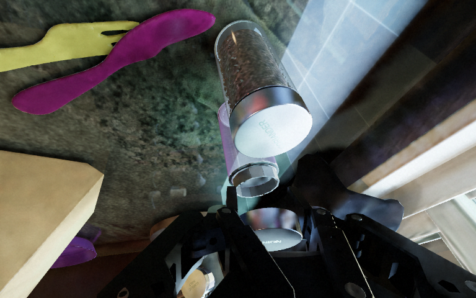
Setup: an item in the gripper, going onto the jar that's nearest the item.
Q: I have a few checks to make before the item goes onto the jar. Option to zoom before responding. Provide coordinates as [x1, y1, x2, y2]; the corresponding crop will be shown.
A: [180, 140, 320, 280]
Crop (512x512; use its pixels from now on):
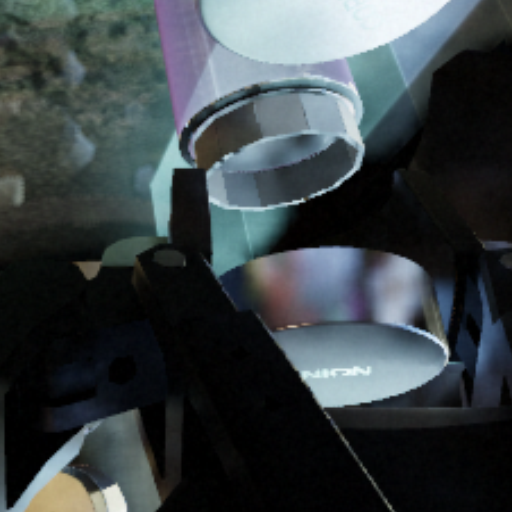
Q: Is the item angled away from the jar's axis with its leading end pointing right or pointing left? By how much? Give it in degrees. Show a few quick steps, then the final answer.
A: Leading end at (315, 300)
10 mm back along its center line: (322, 356)
If it were straight, that would be at (330, 357)
The difference has a component of 7.2 px left
At about 5.62 px/mm, that's 7.2 / 5.62 = 1.3 mm
Its rear end leans asin(1.3 / 10) = 7° that way, so its leading end points right
=> 7° right
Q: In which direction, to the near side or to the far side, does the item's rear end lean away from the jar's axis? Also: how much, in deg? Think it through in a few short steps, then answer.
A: If it were straight, the item would be seen about 75° from end-on
It's seen about 68° from end-on
Its rear end leans 75 - 68 = 7° to the near side, so its leading end points to the far side
=> 7° to the near side
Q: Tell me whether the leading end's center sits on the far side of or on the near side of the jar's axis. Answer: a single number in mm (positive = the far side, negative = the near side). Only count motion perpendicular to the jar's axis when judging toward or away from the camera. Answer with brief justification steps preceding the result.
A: Leading end at (315, 300), jar at (282, 173)
Gap along the axis ≈ 30.8 mm
Pushed straight on, it lands at (277, 153)
Its miss has a component of 20.7 px to the near side
Scale that way ≈ 1.99 px/mm
Offset = 20.7 / 1.99 = 10.4 mm
=> -10.4
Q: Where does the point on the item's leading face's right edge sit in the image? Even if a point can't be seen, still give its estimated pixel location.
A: (433, 287)
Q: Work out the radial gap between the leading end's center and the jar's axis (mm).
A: 10.4
